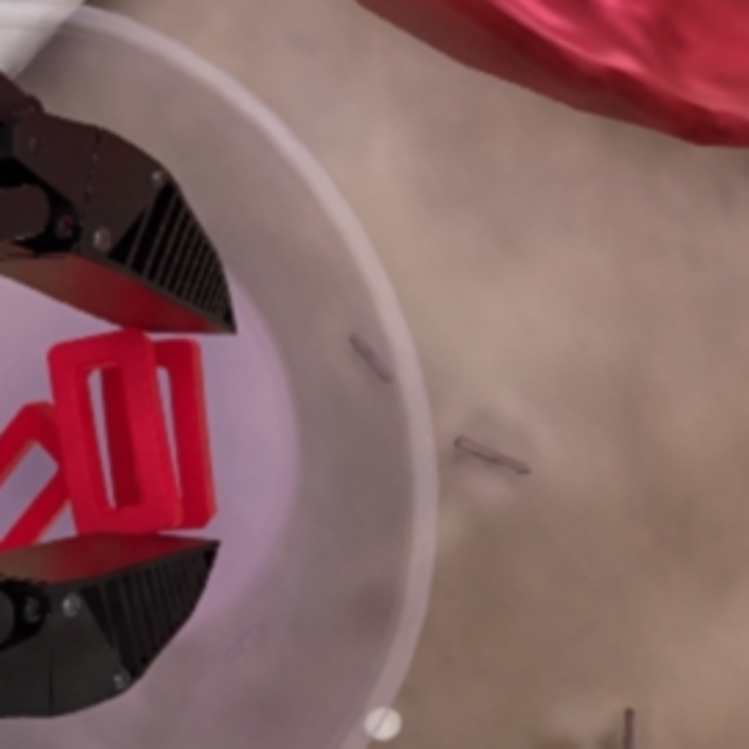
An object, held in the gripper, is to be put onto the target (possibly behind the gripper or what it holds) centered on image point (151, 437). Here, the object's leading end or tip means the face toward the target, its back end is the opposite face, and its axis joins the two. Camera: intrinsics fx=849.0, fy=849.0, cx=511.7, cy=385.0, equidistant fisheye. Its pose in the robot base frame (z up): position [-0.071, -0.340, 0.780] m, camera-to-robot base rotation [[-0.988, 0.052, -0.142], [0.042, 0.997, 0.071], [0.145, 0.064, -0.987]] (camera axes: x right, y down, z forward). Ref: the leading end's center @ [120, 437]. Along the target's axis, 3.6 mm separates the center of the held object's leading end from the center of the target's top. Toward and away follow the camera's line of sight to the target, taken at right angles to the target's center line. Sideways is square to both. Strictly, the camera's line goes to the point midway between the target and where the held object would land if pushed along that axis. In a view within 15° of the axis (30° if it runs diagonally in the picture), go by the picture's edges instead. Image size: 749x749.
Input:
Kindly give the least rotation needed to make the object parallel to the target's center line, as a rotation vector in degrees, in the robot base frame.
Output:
[-8, 2, 0]

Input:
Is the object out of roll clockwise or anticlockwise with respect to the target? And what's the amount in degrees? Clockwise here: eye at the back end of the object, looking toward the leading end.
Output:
7 degrees anticlockwise

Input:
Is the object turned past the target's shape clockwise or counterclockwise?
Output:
counterclockwise

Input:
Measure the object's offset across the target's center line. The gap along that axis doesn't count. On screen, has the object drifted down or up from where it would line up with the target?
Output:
Up

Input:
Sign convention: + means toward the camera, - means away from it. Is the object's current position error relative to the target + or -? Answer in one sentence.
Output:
The error is -.

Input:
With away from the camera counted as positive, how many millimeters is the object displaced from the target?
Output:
6.1 mm

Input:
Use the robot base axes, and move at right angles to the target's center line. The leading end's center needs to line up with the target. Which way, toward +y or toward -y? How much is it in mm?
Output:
1.0 mm +y

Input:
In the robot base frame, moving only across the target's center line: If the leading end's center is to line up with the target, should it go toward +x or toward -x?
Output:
-x

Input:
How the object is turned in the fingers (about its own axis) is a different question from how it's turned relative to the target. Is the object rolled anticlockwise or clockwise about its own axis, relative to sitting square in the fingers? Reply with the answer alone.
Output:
anticlockwise

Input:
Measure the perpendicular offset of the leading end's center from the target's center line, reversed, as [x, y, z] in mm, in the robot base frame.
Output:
[-6.8, 1.0, 0.0]

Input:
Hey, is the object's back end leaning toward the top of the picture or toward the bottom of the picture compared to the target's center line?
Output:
up

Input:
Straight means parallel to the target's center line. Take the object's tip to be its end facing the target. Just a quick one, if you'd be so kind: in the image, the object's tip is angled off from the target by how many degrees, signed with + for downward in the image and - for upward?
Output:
+7°

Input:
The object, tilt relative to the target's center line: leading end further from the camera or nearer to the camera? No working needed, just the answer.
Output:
further

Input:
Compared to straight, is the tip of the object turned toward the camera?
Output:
No

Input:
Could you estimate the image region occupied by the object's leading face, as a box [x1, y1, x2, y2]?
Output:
[60, 331, 186, 542]

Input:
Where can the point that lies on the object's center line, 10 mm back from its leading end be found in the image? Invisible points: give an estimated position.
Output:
[107, 435]

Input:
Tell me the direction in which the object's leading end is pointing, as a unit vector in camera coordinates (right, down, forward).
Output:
[-0.17, 0.08, 0.98]

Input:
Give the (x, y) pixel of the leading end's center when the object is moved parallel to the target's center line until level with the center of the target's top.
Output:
[124, 435]
